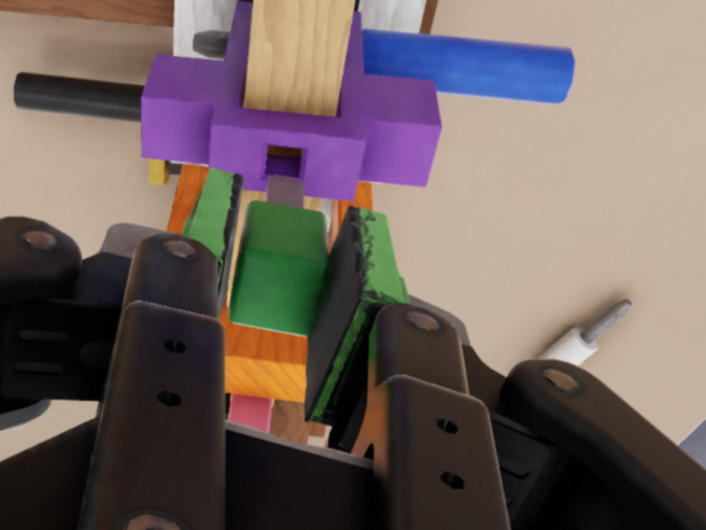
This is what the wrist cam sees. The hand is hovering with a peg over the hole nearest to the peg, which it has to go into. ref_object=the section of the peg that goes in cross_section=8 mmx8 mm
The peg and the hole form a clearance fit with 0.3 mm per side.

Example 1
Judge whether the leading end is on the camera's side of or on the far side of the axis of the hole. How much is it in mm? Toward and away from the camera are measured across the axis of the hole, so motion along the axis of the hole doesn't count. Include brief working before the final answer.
Leading end at (283, 186), hole at (283, 164)
Gap along the axis ≈ 8.3 mm
Pushed straight in, it lands at (285, 165)
Its miss has a component of 1.6 px away from the camera
Scale that way ≈ 3.5 px/mm
Offset = 1.6 / 3.5 = 0.5 mm
Answer: Far side, 0.5 mm

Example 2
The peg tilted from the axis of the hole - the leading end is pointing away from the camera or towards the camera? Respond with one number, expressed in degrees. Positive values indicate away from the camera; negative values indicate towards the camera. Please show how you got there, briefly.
If it were straight, the peg would be seen about 36° from end-on
It's seen about 22° from end-on
Its back end leans 36 - 22 = 14° towards the camera, so its leading end points away from the camera
Answer: 14

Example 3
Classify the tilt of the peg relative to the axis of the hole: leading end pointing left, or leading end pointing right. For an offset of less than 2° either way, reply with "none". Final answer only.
none

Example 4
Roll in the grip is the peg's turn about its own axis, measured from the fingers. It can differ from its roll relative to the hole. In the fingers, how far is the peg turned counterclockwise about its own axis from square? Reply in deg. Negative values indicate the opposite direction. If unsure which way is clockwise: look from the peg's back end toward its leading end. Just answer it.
6

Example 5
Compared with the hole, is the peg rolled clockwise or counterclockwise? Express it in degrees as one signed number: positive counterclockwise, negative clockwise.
-4

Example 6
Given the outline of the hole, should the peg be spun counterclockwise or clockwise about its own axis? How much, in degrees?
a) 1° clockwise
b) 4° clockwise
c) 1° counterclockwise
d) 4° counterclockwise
d
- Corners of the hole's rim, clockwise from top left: (265, 145), (305, 149), (300, 182), (262, 178)
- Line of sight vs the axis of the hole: 34°
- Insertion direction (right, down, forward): [0.13, -0.65, 0.75]
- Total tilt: 14°
